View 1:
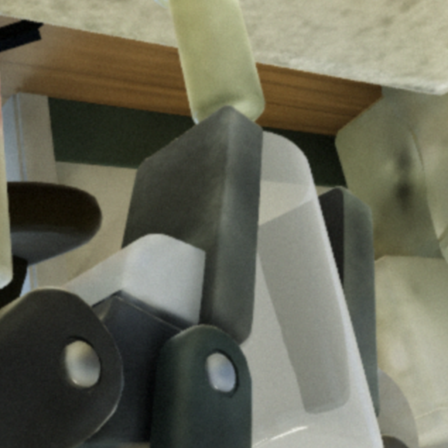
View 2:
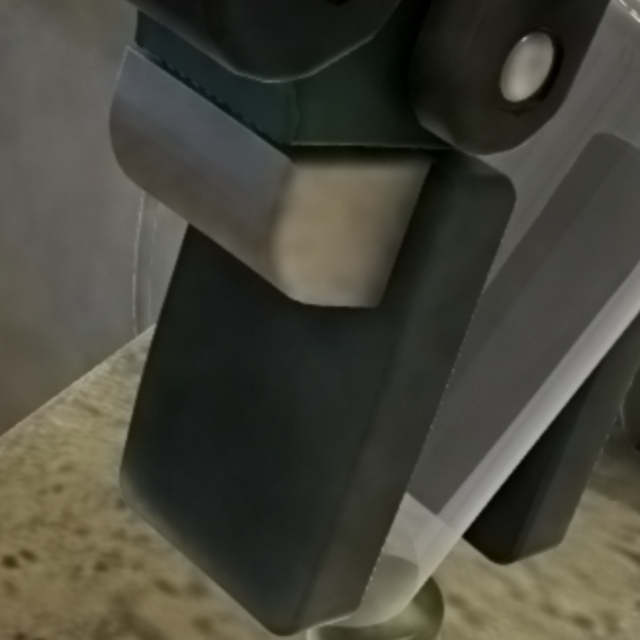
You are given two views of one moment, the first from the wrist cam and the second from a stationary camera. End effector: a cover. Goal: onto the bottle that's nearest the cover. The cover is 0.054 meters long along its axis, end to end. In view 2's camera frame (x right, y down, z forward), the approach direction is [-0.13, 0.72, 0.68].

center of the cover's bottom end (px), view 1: (246, 181)
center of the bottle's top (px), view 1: (230, 115)
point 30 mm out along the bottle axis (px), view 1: (270, 291)
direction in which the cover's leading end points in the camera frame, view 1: [-0.13, -0.53, 0.84]
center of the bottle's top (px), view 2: (378, 597)
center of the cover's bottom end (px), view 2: (308, 527)
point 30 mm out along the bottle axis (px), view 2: (401, 334)
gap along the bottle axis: 9.2 mm
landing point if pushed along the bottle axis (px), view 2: (305, 600)
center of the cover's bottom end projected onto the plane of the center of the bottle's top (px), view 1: (235, 132)

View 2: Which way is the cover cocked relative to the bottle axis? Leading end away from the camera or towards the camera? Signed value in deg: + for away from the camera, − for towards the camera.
-5

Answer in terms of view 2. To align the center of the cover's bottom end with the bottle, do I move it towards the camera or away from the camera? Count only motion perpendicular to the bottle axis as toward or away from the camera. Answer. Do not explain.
away

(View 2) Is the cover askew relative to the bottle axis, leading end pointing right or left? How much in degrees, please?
25 degrees left
